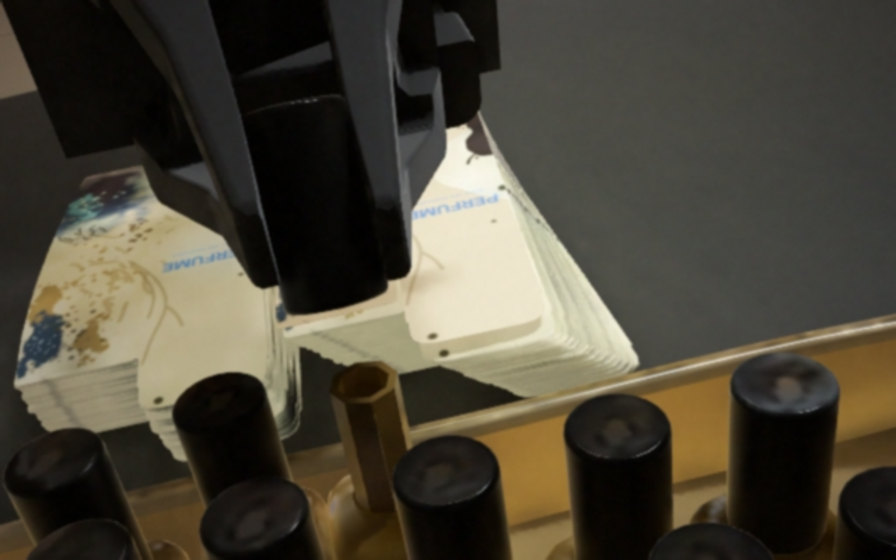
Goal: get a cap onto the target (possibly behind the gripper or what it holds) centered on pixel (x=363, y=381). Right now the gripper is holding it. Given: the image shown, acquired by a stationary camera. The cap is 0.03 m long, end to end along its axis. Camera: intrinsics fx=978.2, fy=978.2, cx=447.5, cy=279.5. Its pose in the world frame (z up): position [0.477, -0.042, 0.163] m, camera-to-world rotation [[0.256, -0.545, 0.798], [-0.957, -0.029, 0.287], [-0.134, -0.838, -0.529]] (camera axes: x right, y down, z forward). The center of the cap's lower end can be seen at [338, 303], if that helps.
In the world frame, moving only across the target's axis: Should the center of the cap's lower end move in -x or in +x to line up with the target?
+x

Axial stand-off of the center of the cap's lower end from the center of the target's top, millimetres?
22.6 mm

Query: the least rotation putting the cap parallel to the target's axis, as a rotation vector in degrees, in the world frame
[12, -22, 0]

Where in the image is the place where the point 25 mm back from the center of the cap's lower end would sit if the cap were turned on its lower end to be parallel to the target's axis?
[302, 149]

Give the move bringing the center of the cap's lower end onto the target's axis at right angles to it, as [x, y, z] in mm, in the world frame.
[9.4, 3.6, 0.0]

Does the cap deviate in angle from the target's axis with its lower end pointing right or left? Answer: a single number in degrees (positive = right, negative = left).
0

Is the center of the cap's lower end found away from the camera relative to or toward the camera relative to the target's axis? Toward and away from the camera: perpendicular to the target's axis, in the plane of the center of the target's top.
Toward

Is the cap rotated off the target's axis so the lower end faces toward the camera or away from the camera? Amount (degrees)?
Toward, 25°

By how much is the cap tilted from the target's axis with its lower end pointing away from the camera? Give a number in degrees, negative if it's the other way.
-25

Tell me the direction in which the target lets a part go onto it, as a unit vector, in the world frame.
[0.00, 0.00, -1.00]
